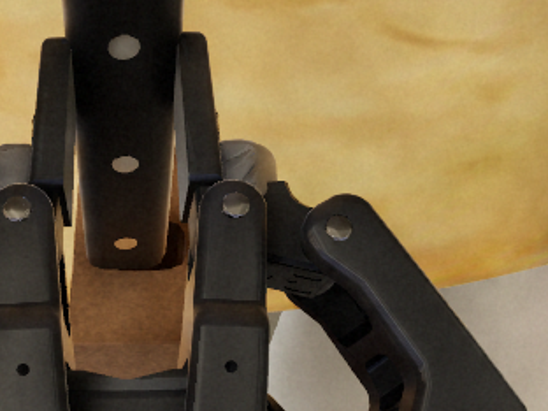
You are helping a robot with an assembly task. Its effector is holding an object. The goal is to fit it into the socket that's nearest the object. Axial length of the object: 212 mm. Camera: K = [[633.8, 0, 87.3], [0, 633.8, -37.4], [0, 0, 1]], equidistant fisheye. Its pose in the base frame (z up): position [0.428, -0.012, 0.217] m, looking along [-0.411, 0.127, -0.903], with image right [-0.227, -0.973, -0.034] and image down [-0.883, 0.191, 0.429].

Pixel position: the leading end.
(125, 244)
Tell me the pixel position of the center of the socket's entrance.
(144, 245)
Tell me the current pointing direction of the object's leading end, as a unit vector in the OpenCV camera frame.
[0.06, 0.83, 0.56]
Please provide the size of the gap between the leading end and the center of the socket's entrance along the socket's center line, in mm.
1.5 mm
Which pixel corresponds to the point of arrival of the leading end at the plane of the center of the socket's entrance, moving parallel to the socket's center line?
(125, 246)
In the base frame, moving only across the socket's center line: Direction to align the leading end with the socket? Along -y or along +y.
-y
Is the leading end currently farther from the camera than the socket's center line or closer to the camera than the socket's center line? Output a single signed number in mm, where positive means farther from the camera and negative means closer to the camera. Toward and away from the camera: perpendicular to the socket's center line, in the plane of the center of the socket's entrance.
-0.5
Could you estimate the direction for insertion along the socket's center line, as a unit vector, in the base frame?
[-0.98, 0.17, 0.00]
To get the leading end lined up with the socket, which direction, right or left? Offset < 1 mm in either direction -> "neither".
Right
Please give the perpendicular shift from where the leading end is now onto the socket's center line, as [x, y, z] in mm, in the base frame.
[-1.1, -6.1, -0.4]
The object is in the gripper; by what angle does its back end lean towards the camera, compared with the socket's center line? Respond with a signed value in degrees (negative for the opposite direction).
9
